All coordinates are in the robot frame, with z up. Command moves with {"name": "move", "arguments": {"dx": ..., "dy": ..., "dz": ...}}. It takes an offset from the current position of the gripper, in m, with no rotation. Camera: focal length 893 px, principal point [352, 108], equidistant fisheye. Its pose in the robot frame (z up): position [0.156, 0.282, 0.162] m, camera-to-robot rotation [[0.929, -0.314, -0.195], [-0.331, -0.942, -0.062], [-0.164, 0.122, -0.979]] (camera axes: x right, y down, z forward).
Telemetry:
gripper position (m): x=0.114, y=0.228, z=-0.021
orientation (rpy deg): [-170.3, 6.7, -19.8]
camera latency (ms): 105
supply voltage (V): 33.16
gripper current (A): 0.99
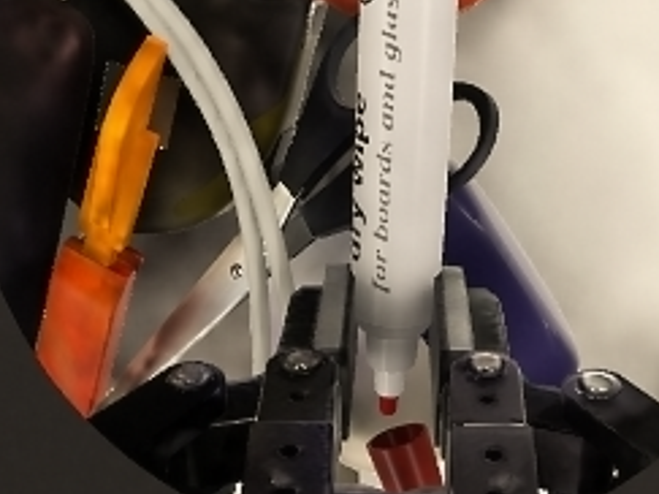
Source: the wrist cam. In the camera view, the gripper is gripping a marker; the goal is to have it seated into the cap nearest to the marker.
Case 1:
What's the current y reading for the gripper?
0.228 m
